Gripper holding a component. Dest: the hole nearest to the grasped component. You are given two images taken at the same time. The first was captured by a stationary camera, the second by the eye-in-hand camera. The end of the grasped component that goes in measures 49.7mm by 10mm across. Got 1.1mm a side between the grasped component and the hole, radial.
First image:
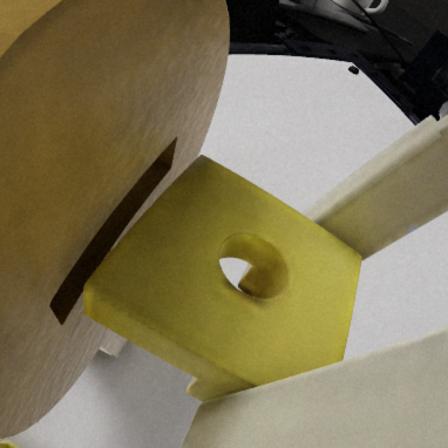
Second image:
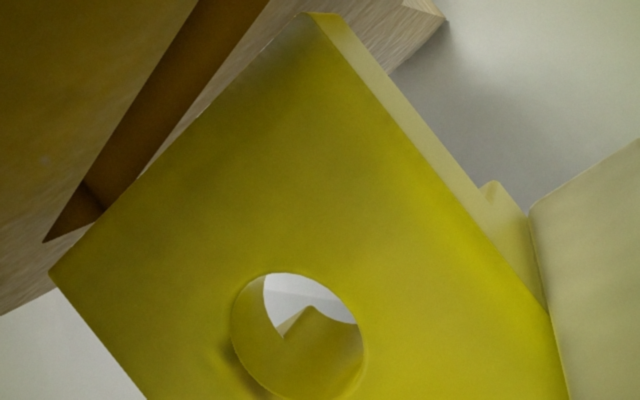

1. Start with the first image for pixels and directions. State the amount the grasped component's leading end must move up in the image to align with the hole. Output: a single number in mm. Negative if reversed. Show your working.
Leading end at (147, 218), hole at (120, 219)
Gap along the axis ≈ 5.8 mm
Pushed straight in, it lands at (125, 208)
Its miss has a component of 11.7 px up in the image
Scale that way ≈ 4.48 px/mm
Offset = 11.7 / 4.48 = 2.6 mm
So: -2.6

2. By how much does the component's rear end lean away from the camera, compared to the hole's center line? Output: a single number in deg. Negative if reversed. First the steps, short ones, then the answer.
Leading end at (147, 218)
50 mm back along its center line: (335, 331)
If it were straight, that would be at (344, 319)
The difference has a component of 2.5 px away from the camera
At about 1.55 px/mm, that's 2.5 / 1.55 = 1.6 mm
Its rear end leans asin(1.6 / 50) = 2° that way, so its leading end points towards the camera
So: 2

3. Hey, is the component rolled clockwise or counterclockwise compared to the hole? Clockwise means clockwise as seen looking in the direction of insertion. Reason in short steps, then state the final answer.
Across its leading end, its midline runs from (81, 301) to (195, 167)
Matched to the hole, that would run from (82, 310) to (200, 156)
So it's rolled about 9° clockwise
So: clockwise

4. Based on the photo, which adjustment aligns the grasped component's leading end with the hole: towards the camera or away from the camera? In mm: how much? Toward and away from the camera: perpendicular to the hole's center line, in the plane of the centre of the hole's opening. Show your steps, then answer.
The first image: leading end at (147, 218), hole at (120, 219)
The second image: leading end at (176, 155), hole at (149, 125)
Let g be the gap along the axis, d the offset away from the first image's camera, and s the offset downward in the first image
s ≈ -2.6 mm
In the first image it looks 5.4 mm out along the axis: 0.95 g + 0.32 d + 0.01 s = 5.4
In the second image it looks 0.3 mm across the axis (right is positive): 0.98 d - 0.22 s = 0.3
Solving: g = 5.8 mm, d = -0.3 mm
So: 0.3 mm away
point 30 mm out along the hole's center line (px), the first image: (240, 277)
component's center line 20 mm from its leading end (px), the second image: (280, 285)
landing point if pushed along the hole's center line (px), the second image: (147, 117)
